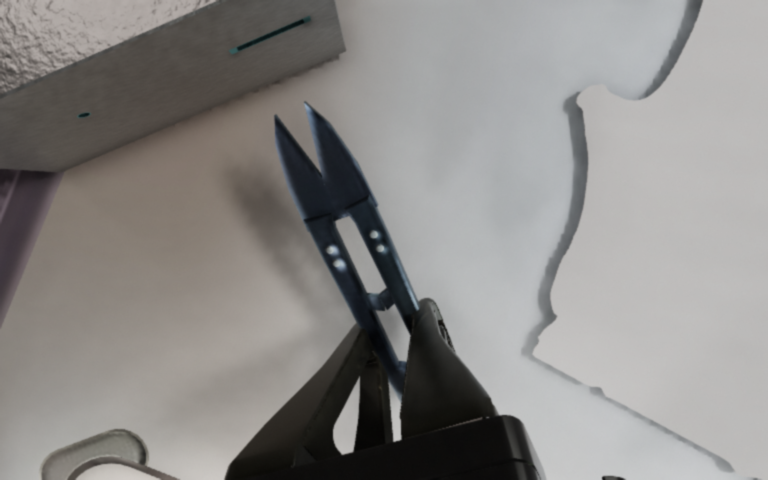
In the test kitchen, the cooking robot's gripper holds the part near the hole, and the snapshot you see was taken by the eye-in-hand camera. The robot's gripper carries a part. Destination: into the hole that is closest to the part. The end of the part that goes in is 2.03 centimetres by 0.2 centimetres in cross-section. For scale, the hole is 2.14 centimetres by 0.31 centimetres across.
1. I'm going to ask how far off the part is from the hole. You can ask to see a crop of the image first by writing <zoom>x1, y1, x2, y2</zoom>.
<zoom>80, 0, 470, 390</zoom>
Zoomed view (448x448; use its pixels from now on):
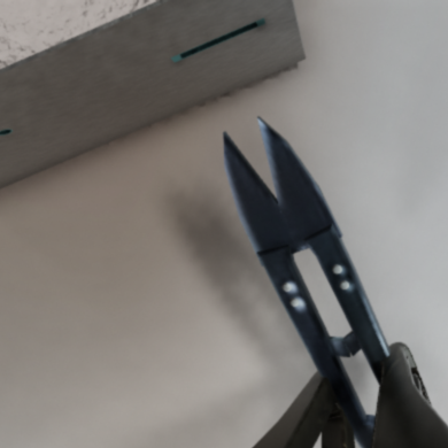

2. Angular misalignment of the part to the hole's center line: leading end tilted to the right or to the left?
left

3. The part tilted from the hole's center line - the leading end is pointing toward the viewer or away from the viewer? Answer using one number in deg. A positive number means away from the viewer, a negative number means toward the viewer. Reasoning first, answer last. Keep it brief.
If it were straight, the part would be seen about 77° from end-on
It's seen about 91° from end-on
Its tail end leans 91 - 77 = 14° away from the viewer, so its leading end points toward the viewer
So: -14

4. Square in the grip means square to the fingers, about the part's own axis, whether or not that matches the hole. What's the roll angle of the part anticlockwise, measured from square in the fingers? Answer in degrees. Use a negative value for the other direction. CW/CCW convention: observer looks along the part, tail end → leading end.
1

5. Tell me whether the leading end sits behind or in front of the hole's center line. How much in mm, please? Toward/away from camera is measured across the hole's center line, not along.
5.1 mm in front

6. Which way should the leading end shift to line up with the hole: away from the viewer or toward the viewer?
away

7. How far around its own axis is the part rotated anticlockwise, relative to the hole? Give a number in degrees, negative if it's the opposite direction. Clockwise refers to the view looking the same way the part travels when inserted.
13
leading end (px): (240, 123)
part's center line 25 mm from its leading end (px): (283, 213)
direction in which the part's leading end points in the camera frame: [-0.39, -0.86, -0.34]
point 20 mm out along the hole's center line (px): (249, 114)
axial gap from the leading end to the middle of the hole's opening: 22.6 mm
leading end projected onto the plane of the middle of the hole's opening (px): (204, 37)
